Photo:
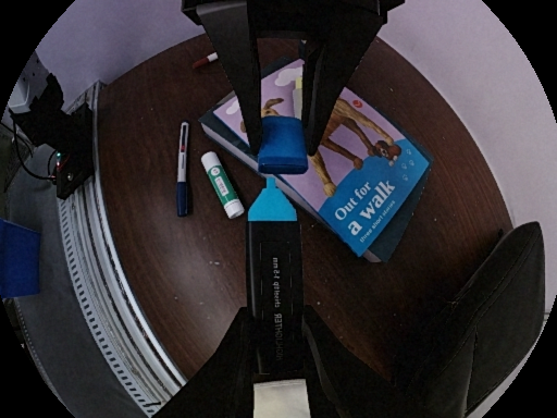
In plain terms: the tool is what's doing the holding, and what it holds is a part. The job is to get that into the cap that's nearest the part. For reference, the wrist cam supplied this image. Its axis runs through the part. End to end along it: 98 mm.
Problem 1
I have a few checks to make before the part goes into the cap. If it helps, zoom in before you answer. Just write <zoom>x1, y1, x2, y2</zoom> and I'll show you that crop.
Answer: <zoom>200, 120, 340, 260</zoom>
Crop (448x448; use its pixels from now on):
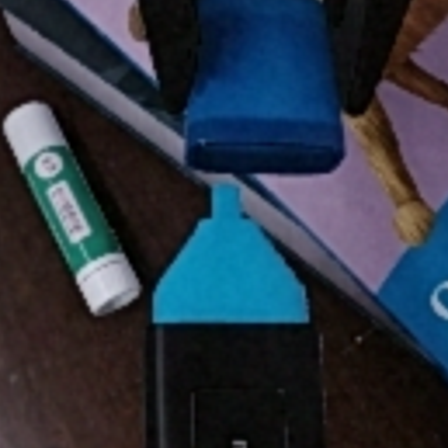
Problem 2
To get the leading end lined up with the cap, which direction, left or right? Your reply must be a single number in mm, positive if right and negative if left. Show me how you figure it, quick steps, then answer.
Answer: Leading end at (226, 183), cap at (265, 159)
Gap along the axis ≈ 4.0 mm
Pushed straight in, it lands at (225, 161)
Its miss has a component of 40.0 px left
Scale that way ≈ 5.95 px/mm
Offset = 40.0 / 5.95 = 6.7 mm
=> 6.7
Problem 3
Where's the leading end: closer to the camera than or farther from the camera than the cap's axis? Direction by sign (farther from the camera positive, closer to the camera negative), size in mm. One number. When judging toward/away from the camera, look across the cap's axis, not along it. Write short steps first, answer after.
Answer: Leading end at (226, 183), cap at (265, 159)
Gap along the axis ≈ 4.0 mm
Pushed straight in, it lands at (225, 161)
Its miss has a component of 0.2 px farther from the camera
Scale that way ≈ 2.35 px/mm
Offset = 0.2 / 2.35 = 0.1 mm
=> 0.1
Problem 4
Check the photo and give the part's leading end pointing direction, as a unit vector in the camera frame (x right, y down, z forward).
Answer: [-0.04, -0.95, 0.30]
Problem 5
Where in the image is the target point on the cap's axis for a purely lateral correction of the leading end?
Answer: (266, 181)
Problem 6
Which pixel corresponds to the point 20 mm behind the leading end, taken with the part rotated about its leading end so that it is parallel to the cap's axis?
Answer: (229, 301)
